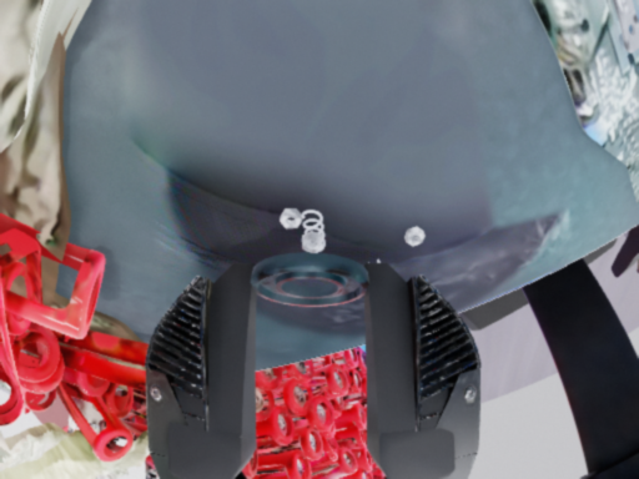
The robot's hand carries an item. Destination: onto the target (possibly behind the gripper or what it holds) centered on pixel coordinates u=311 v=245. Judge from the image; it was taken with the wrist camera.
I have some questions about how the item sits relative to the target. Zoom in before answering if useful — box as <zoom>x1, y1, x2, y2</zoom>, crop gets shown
<zoom>230, 190, 410, 370</zoom>
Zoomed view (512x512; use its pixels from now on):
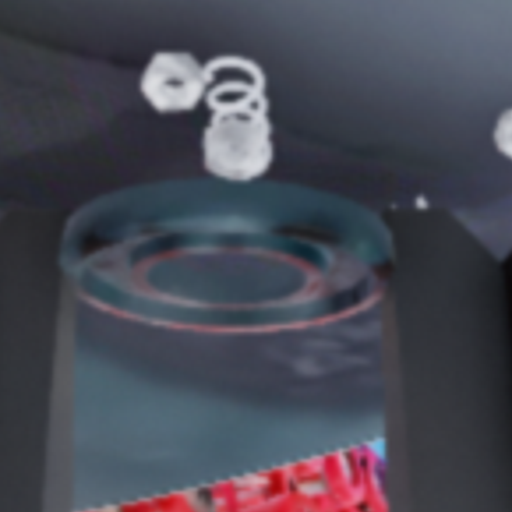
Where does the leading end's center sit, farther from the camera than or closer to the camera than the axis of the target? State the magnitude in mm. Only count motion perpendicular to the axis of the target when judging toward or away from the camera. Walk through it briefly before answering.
Leading end at (227, 247), target at (232, 159)
Gap along the axis ≈ 17.9 mm
Pushed straight on, it lands at (228, 161)
Its miss has a component of 2.4 px farther from the camera
Scale that way ≈ 4.55 px/mm
Offset = 2.4 / 4.55 = 0.5 mm
So: Farther, 0.5 mm
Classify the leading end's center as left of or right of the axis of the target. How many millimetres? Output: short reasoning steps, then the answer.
Leading end at (227, 247), target at (232, 159)
Gap along the axis ≈ 17.9 mm
Pushed straight on, it lands at (228, 161)
Its miss has a component of 3.8 px left
Scale that way ≈ 6.32 px/mm
Offset = 3.8 / 6.32 = 0.6 mm
So: Left, 0.6 mm
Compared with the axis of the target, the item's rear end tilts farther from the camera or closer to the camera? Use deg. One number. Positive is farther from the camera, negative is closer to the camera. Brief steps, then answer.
Leading end at (227, 247)
10 mm back along its center line: (226, 314)
If it were straight, that would be at (226, 303)
The difference has a component of 14.1 px farther from the camera
At about 4.26 px/mm, that's 14.1 / 4.26 = 3.3 mm
Its rear end leans asin(3.3 / 10) = 19° that way, so its leading end points closer to the camera
So: 19
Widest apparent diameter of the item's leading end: 327 px
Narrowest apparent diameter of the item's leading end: 119 px
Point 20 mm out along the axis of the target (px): (231, 256)
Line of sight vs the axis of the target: 44 degrees
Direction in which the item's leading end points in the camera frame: [0.01, -0.88, 0.47]
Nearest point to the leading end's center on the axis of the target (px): (231, 245)
